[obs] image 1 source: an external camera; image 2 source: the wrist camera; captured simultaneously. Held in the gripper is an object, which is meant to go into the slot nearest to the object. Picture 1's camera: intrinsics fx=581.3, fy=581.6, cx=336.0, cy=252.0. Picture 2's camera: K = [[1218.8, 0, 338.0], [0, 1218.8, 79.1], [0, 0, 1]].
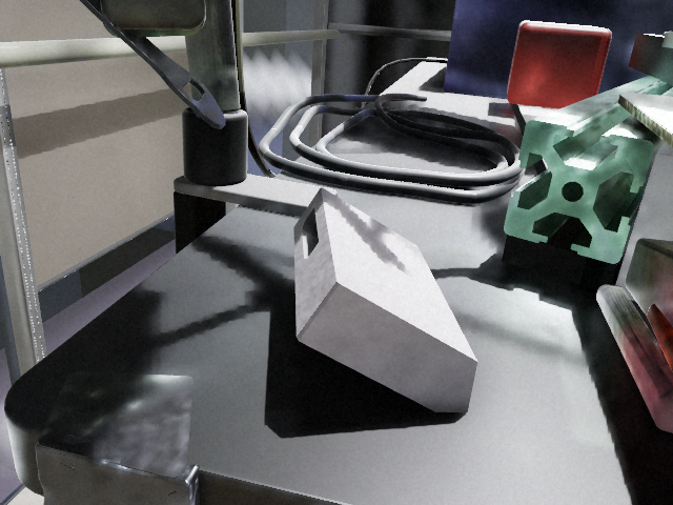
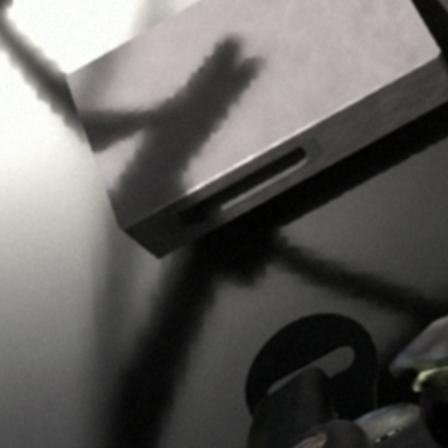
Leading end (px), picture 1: [224, 126]
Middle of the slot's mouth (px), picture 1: [309, 233]
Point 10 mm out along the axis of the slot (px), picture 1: [277, 214]
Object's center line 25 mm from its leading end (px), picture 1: [145, 45]
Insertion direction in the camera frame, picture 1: [0.83, 0.48, 0.28]
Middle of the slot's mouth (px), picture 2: [243, 188]
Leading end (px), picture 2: [291, 323]
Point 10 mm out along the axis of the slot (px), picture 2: [263, 234]
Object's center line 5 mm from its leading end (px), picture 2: [300, 347]
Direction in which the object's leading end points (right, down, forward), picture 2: [-0.32, -0.59, 0.74]
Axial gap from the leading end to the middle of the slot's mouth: 33.1 mm
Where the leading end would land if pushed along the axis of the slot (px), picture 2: [220, 157]
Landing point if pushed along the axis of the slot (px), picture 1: [336, 195]
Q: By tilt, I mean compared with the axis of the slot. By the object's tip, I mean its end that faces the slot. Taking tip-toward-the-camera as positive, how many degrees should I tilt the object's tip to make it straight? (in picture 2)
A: 15 degrees
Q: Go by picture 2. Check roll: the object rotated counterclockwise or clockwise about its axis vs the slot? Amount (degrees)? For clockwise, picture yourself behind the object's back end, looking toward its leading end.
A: Clockwise, 2°
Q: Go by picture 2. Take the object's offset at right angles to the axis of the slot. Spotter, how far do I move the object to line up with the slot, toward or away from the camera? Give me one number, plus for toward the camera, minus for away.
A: -13.0 mm
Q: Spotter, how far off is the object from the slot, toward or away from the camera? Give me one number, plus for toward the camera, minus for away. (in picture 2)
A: +13.0 mm
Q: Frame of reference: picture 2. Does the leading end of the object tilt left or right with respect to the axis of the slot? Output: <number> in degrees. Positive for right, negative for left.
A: 1
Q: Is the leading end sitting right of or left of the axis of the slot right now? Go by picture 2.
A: Left
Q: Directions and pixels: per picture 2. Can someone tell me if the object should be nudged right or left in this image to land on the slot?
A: It should be nudged right.
